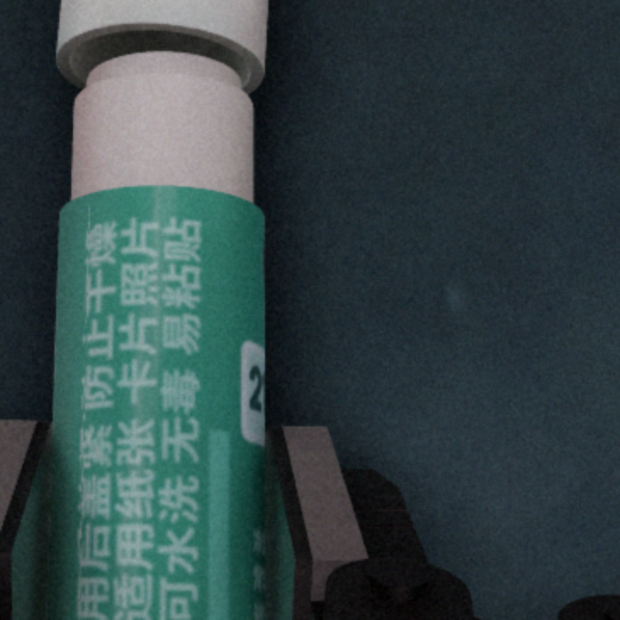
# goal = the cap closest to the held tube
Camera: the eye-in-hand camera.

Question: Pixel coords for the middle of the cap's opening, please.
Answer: [160, 70]

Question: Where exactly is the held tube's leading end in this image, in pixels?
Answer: [164, 83]

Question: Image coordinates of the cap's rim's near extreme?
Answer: [162, 30]

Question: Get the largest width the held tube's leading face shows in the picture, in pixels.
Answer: 155

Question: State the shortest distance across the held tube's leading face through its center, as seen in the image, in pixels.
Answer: 62

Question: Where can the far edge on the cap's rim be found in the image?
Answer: [157, 105]

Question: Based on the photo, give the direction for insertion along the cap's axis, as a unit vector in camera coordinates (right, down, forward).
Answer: [0.07, -0.97, 0.23]

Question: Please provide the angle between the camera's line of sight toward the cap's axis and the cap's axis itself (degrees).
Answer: 66

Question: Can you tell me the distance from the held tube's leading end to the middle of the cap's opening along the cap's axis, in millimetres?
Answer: 1.6

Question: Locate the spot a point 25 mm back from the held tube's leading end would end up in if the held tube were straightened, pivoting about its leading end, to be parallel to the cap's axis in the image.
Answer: [149, 284]

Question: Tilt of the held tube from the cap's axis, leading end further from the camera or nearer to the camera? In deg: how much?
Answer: 0 deg

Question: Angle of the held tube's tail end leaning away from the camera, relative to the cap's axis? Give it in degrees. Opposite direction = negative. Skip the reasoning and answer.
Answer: 0

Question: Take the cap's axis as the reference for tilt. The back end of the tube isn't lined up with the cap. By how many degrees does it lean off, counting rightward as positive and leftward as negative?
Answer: +3°

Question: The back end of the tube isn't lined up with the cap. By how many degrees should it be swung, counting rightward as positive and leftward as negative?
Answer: -3°
